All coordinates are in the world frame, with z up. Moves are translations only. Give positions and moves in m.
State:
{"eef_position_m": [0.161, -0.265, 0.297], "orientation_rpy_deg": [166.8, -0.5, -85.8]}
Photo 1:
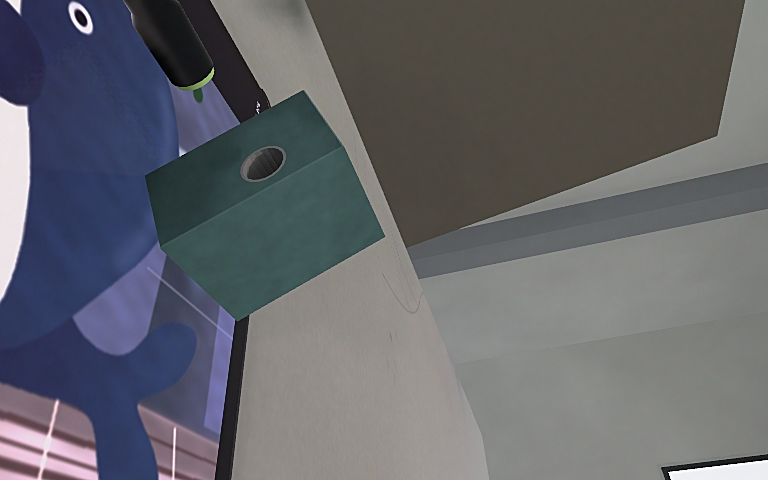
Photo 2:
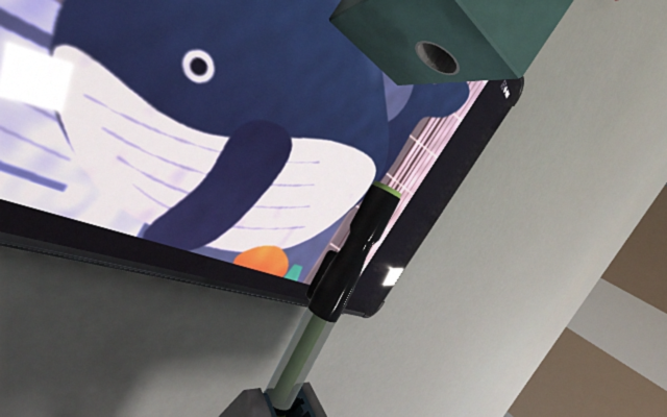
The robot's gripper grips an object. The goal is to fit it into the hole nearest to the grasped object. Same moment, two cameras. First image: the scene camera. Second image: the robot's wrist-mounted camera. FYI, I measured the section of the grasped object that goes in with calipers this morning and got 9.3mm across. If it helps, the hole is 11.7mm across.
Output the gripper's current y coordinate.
-0.265 m
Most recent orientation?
[166.8, -0.5, -85.8]
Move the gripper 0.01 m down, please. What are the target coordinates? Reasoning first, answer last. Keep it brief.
Now at [0.161, -0.265, 0.297]
Move by [0.000, 0.000, -0.010]
x: 0.161 + 0.000 = 0.161
y: -0.265 + 0.000 = -0.265
z: 0.297 - 0.010 = 0.287
Answer: [0.161, -0.265, 0.287]
